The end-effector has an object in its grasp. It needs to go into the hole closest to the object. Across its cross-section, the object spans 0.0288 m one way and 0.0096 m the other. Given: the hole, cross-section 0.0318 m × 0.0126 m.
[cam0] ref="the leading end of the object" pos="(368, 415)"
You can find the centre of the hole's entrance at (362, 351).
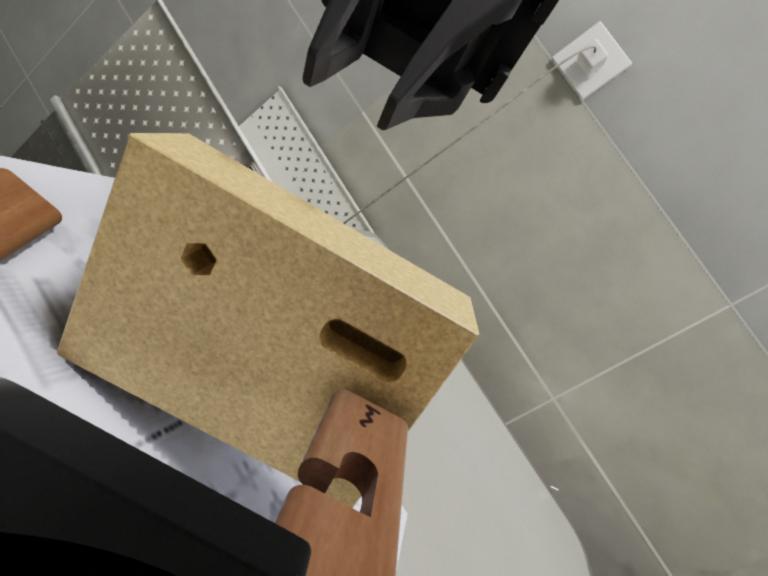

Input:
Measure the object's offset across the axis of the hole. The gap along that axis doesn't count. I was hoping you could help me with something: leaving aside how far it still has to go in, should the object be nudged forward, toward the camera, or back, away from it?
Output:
forward
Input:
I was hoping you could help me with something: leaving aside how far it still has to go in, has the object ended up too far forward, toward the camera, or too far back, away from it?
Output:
back
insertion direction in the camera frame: [0.10, -0.32, 0.94]
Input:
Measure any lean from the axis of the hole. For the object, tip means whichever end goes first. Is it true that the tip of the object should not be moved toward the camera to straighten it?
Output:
No
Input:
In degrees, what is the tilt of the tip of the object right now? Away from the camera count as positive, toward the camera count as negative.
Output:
+6°
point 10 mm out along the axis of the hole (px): (358, 365)
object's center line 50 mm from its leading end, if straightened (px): (341, 539)
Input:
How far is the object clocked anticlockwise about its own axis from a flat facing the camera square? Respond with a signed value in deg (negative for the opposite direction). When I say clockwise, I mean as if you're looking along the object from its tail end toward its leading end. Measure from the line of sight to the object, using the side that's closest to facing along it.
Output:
-14
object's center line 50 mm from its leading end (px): (341, 522)
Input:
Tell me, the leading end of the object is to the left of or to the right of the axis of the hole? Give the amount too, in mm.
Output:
right, 7.6 mm
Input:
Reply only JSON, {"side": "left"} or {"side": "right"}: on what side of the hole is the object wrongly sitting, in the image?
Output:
{"side": "right"}
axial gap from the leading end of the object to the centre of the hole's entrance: 6.3 mm
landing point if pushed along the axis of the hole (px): (371, 405)
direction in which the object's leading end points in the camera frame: [0.10, -0.23, 0.97]
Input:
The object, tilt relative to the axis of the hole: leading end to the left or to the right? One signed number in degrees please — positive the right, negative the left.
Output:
+1
